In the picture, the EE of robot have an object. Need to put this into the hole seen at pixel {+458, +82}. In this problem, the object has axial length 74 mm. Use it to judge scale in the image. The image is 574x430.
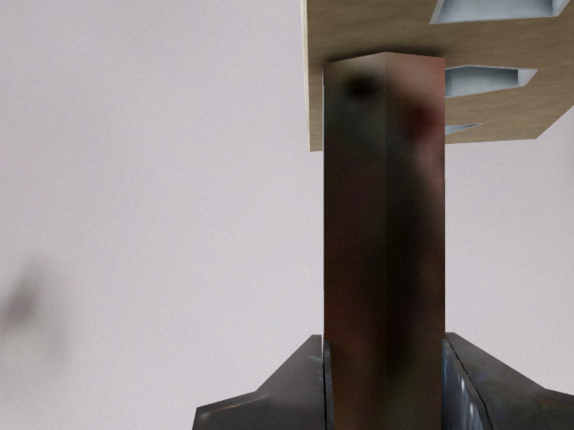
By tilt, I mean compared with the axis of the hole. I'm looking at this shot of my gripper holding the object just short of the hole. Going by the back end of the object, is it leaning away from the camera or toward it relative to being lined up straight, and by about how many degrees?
Toward the camera, 2°
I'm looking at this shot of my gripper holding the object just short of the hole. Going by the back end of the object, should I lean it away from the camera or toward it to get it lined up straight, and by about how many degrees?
Away from the camera, 2°
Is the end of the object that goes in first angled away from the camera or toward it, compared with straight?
away
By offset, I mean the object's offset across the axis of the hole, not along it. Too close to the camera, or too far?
Too close.
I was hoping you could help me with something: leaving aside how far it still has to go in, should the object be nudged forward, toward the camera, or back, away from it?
back
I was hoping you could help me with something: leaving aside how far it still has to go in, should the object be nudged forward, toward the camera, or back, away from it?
back
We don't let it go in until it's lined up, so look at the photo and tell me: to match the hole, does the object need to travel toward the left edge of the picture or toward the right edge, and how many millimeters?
Toward the right edge, 8.9 mm
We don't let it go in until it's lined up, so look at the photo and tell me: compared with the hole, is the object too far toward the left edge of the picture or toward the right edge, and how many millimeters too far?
Toward the left edge, 8.9 mm
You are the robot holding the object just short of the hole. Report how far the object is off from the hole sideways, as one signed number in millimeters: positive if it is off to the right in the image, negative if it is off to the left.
-8.9 mm
